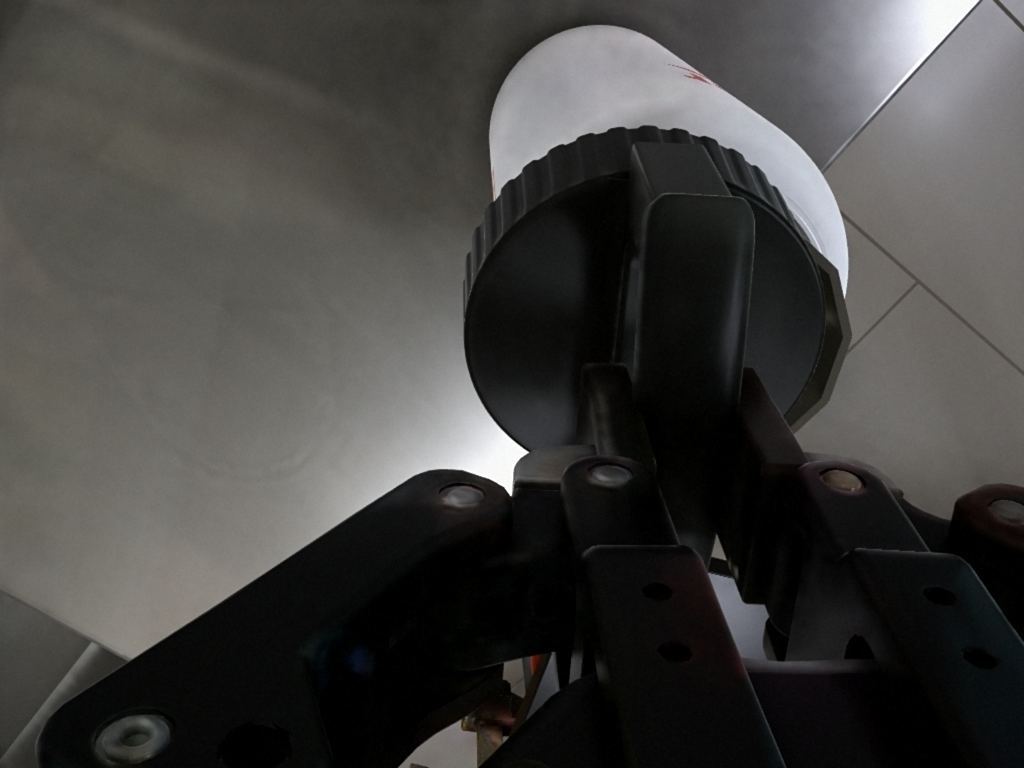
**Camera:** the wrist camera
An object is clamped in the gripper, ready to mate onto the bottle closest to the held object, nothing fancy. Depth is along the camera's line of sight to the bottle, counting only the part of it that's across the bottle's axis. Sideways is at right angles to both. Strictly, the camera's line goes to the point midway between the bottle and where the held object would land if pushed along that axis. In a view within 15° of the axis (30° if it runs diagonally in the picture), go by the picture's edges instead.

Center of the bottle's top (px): (709,347)
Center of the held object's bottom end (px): (631,289)
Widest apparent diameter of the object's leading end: 341 px
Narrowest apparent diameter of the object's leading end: 299 px
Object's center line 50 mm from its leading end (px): (664,429)
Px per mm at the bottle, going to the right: 4.6
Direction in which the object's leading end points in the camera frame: [-0.01, -0.54, 0.84]
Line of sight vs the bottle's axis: 26°
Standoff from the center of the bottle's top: 8.4 mm
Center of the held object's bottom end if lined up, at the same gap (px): (718,363)
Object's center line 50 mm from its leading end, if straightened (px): (675,392)
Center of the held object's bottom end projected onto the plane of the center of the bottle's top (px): (626,275)
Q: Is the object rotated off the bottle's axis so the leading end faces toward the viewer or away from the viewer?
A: Toward
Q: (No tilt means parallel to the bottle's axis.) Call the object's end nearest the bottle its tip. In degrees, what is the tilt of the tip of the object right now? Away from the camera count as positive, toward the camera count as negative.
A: -6°
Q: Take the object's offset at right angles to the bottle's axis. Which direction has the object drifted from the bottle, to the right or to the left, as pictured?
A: It has drifted to the left.
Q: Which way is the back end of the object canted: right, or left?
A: It's canted left.
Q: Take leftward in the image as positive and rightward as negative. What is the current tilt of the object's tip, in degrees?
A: -5°
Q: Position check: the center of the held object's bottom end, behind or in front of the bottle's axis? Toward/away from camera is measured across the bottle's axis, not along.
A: In front
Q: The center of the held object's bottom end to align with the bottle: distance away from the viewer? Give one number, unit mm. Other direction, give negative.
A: +23.8
